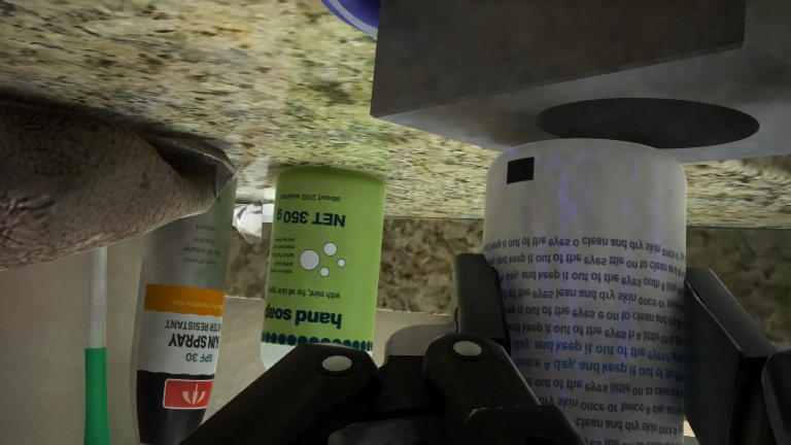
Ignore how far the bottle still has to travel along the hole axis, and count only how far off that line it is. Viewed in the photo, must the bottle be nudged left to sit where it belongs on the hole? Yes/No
No

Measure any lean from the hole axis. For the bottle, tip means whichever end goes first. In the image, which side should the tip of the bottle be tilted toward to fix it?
Right

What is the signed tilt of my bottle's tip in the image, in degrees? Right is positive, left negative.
-2°

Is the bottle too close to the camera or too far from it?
Too far

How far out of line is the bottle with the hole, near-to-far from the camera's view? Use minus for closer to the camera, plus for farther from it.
+12.7 mm

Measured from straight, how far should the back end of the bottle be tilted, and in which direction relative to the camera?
4°, away from the camera

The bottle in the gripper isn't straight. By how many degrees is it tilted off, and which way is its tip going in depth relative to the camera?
4°, tip away from the camera

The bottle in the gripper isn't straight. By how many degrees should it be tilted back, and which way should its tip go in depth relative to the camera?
4°, tip toward the camera
